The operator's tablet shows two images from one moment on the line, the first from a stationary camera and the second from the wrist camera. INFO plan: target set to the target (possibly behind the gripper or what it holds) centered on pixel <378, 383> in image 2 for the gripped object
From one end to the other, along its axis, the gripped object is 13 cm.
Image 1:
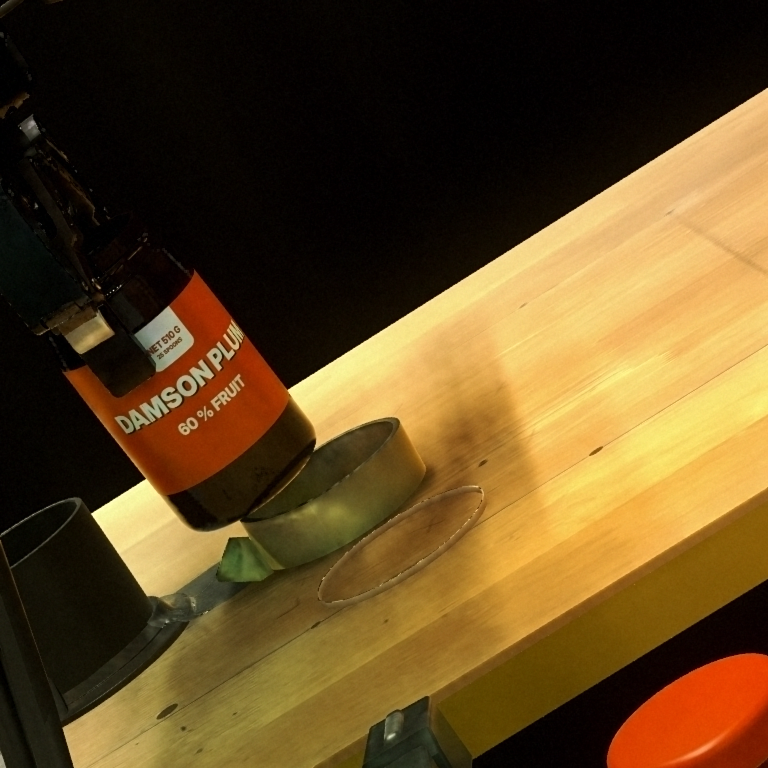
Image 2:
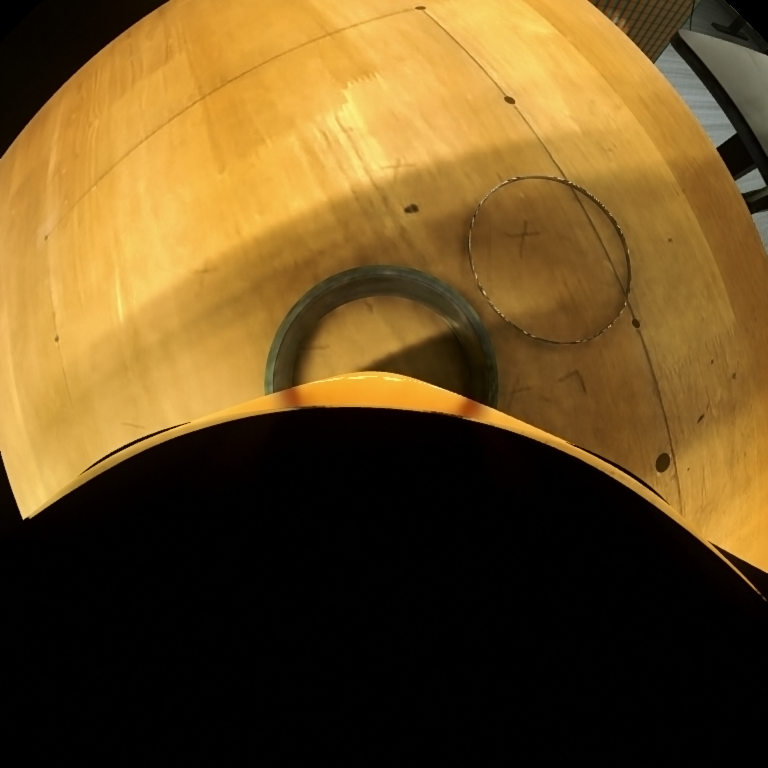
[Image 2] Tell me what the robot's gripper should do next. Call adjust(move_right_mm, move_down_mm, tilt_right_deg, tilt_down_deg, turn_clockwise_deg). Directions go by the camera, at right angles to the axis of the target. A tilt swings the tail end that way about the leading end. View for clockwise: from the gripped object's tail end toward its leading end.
adjust(1.3, -31.6, -6, -1, 0)
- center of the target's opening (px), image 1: (320, 470)
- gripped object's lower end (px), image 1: (257, 485)
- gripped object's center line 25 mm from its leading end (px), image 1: (223, 442)
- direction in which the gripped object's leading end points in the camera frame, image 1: [0.57, 0.77, 0.28]
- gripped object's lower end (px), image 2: (372, 480)
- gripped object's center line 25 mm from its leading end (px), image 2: (371, 510)
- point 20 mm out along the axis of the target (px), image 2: (370, 386)
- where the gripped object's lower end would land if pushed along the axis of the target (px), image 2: (374, 475)
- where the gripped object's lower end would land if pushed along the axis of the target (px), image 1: (264, 497)
